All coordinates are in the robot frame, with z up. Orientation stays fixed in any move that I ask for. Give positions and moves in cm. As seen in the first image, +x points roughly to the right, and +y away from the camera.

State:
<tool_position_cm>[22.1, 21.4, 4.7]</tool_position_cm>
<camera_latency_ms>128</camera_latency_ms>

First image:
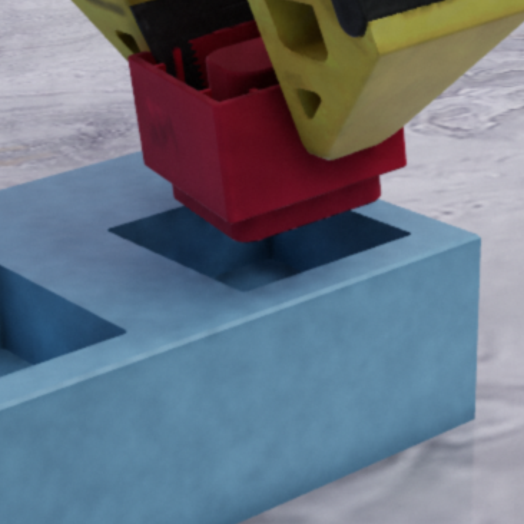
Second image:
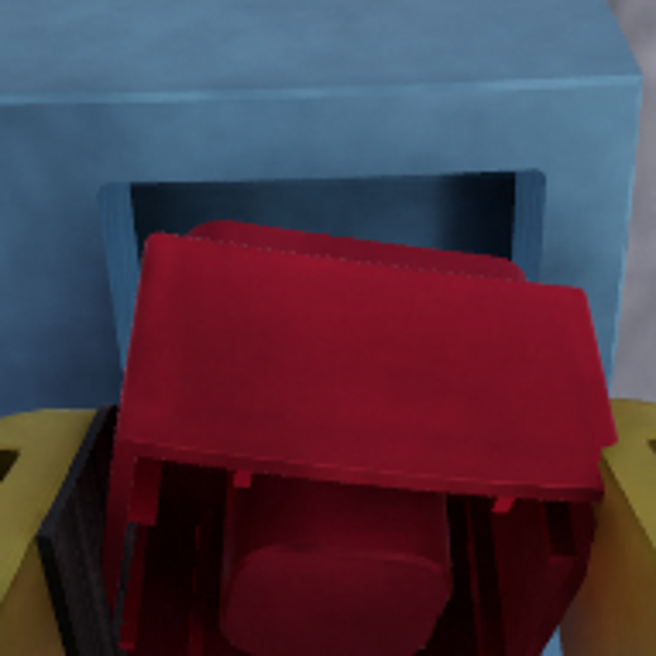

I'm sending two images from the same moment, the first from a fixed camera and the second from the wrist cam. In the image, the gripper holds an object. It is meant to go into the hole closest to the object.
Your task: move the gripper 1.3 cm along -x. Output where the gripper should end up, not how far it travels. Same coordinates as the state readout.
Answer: [20.8, 21.4, 4.7]
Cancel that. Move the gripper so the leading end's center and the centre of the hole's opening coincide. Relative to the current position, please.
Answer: [-0.3, -0.2, -0.5]
